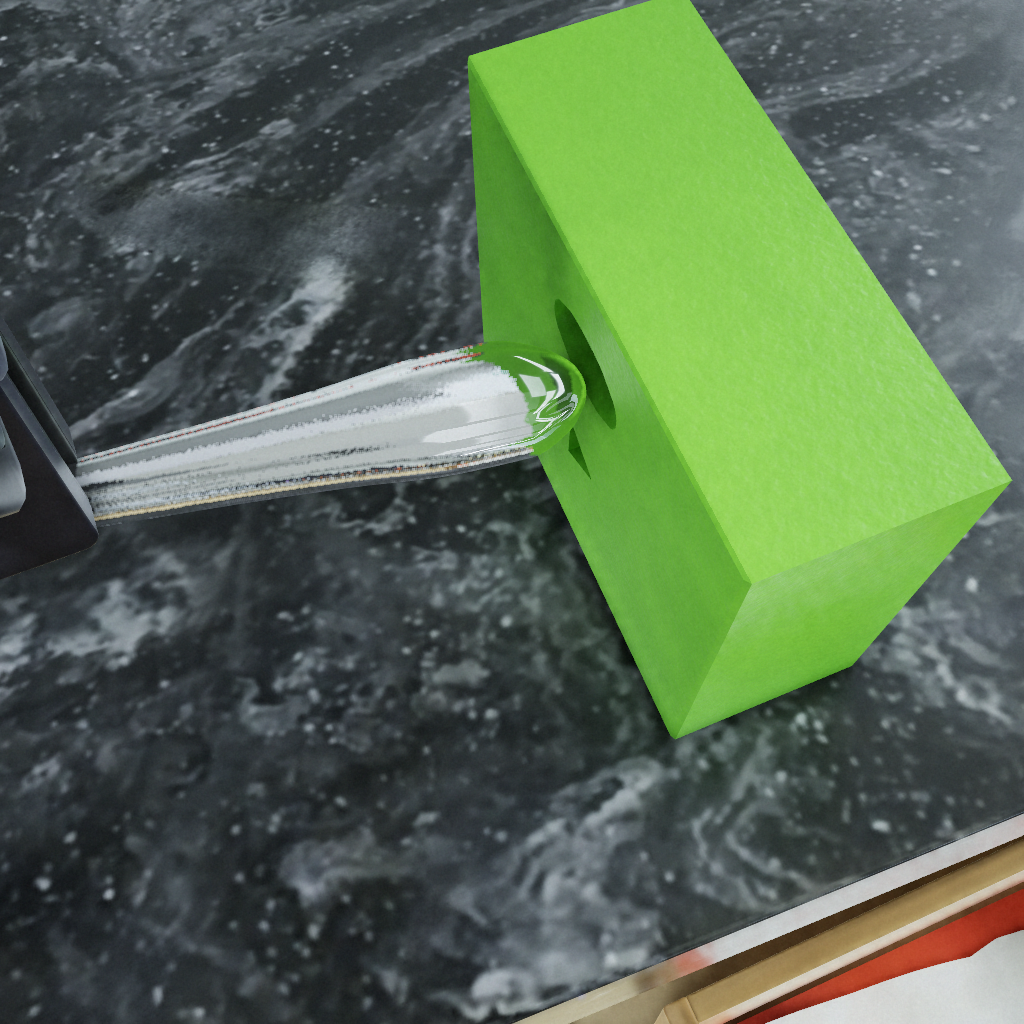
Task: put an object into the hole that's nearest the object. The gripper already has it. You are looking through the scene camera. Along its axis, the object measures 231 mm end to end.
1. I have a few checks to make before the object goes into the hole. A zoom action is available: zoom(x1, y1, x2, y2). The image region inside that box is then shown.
zoom(90, 50, 680, 640)
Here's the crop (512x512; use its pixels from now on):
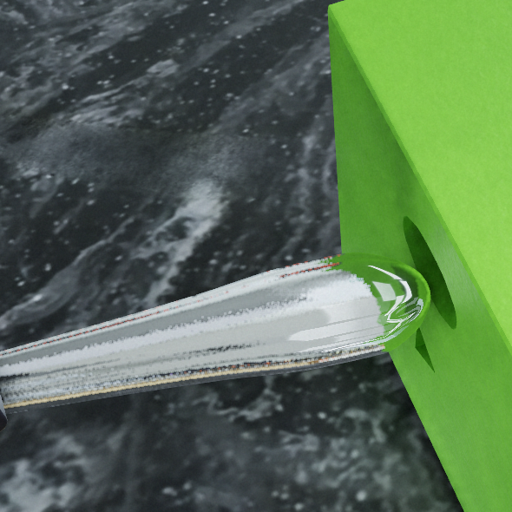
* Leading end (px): [427, 288]
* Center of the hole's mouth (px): [429, 271]
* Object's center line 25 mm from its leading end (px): [302, 318]
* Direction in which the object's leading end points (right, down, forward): [0.91, -0.25, 0.31]

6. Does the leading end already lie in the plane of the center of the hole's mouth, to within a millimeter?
Yes
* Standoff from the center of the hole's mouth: 1 mm
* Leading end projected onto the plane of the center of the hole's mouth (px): [429, 287]
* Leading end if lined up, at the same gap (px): [426, 272]

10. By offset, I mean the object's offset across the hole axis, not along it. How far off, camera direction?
3 mm too far from the camera.

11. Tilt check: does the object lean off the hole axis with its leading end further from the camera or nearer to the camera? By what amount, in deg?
9° further

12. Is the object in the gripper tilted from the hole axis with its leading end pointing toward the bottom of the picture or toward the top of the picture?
Down

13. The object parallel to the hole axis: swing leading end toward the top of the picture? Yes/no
Yes
